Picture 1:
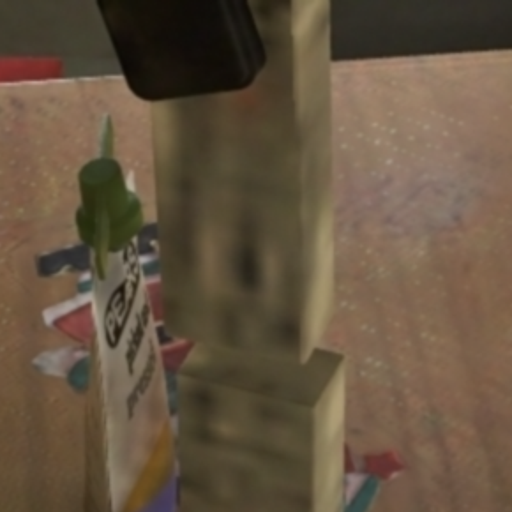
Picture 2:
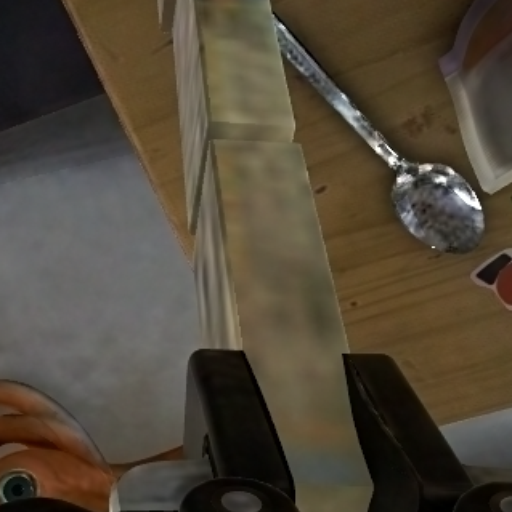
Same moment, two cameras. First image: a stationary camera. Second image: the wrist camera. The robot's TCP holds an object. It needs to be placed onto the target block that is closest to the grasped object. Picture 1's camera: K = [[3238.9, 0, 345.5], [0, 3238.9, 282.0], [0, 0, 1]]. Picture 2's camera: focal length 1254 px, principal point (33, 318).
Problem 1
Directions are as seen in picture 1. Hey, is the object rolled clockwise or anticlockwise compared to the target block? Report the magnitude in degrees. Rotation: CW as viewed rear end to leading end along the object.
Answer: Anticlockwise, 1.1°
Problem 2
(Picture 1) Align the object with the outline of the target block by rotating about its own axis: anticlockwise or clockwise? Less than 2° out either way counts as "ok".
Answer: ok
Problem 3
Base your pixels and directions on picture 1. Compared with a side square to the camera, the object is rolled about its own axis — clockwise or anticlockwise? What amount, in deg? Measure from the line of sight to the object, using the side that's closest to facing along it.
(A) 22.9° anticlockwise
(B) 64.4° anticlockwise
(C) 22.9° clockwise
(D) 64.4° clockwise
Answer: C
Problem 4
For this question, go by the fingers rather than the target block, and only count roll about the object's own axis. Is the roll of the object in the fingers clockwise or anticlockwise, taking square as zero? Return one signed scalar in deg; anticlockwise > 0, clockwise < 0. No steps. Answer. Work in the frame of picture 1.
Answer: -0.4
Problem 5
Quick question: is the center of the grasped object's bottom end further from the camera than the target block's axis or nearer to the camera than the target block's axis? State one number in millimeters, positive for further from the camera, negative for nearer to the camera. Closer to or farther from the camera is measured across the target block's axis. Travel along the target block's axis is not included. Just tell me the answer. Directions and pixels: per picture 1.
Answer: 0.4
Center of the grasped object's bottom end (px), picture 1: (249, 324)
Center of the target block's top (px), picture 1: (260, 362)
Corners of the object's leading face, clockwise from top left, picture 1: (196, 283), (336, 312), (305, 366), (162, 337)
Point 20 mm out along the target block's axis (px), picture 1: (259, 268)
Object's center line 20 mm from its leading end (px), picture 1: (244, 227)
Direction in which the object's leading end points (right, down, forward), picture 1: [0.02, 0.79, 0.61]
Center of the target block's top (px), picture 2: (240, 183)
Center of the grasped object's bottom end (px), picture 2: (244, 202)
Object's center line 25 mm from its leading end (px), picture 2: (259, 295)
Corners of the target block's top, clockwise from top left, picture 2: (207, 119), (297, 125), (271, 242), (187, 237)
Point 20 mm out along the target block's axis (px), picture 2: (251, 254)
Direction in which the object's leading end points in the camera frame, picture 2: [0.04, -0.64, 0.76]
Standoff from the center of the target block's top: 8.0 mm
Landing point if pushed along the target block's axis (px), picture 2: (240, 175)
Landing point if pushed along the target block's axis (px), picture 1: (250, 361)
